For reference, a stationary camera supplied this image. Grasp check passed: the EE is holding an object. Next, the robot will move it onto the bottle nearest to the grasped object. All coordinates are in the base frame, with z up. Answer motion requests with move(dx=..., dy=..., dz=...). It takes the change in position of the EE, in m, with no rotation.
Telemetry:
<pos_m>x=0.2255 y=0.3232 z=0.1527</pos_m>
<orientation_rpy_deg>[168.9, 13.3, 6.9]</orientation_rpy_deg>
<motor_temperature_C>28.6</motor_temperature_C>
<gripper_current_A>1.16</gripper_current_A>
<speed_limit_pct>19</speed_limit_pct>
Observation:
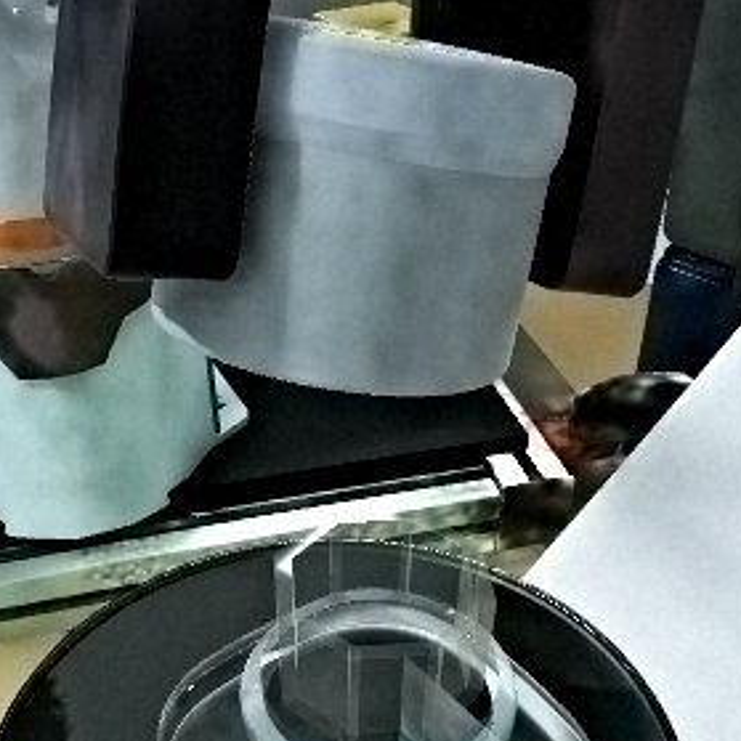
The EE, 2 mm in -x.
move(dx=-0.0020, dy=0.0000, dz=0.0000)
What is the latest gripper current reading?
1.16 A
